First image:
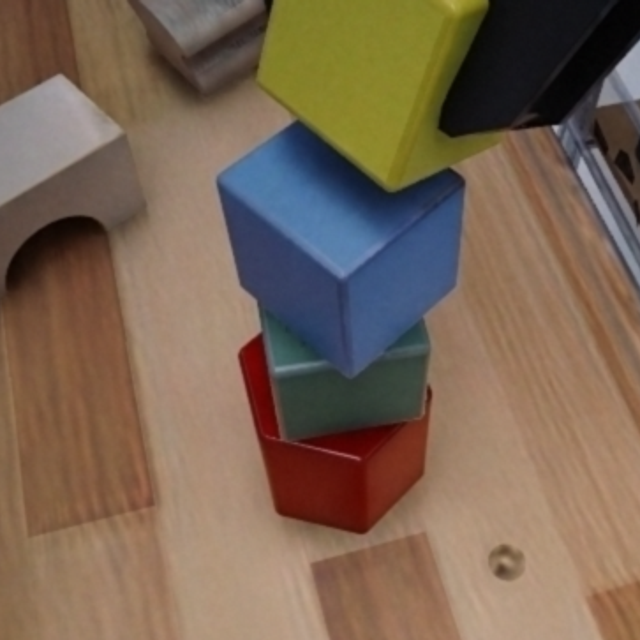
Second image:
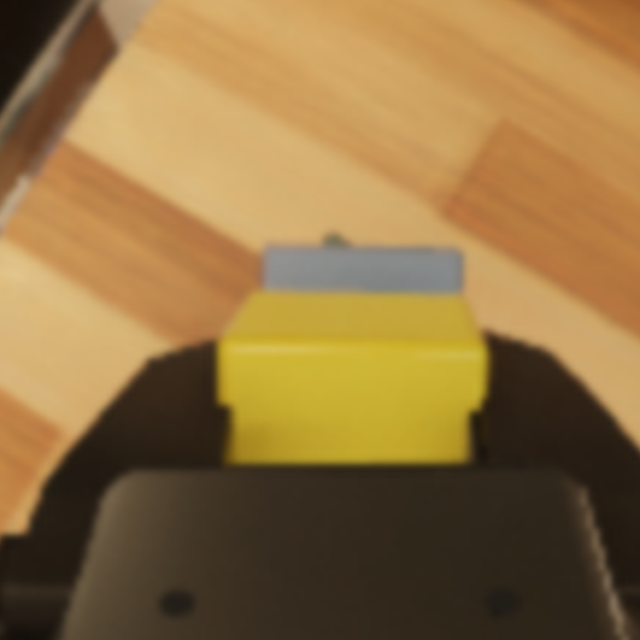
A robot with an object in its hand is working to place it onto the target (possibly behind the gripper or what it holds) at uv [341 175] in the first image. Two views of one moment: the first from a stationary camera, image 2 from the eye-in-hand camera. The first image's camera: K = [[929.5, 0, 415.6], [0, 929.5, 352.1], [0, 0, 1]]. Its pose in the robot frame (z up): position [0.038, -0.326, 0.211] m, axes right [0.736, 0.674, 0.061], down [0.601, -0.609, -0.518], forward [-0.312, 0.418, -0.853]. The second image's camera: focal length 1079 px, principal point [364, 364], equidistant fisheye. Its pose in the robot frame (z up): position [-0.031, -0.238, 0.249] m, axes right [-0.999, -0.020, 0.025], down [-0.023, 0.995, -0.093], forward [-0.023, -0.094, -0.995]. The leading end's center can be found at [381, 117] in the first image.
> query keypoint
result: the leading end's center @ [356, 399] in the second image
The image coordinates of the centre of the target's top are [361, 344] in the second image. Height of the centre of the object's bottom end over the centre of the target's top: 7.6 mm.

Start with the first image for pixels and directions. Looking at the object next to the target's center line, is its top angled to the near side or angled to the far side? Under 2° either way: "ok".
far side
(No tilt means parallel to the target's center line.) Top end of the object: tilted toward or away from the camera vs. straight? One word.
away
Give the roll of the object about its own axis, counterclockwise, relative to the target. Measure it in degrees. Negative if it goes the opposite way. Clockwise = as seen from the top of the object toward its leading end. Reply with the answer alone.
0.1
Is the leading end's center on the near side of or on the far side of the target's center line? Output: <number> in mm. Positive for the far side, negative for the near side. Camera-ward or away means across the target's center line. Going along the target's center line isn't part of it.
5.5
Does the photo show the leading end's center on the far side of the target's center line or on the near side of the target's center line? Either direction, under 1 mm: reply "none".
far side
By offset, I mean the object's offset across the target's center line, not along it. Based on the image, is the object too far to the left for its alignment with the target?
No
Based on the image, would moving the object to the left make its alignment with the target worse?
No
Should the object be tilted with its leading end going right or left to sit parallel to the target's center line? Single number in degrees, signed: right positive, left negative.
15.4
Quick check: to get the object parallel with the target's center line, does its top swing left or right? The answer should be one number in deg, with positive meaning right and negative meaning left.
-15.4
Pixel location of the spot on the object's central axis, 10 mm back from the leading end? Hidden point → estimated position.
[401, 61]
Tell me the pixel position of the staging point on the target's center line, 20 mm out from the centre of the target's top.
[340, 80]
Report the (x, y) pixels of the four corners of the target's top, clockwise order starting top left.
[210, 174], [341, 84], [470, 177], [342, 281]
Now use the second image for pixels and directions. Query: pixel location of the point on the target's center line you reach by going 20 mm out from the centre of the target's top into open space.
[364, 326]
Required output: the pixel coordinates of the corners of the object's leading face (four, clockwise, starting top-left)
[247, 288], [469, 293], [459, 504], [250, 498]
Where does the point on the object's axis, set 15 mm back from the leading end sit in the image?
[351, 433]
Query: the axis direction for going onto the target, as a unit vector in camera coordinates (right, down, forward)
[-0.03, 0.09, 1.00]
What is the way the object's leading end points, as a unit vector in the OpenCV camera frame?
[0.03, -0.24, 0.97]
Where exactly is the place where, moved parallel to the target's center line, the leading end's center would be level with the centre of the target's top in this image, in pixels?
[355, 402]
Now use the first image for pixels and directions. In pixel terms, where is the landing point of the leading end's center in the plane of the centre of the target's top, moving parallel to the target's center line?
[380, 151]
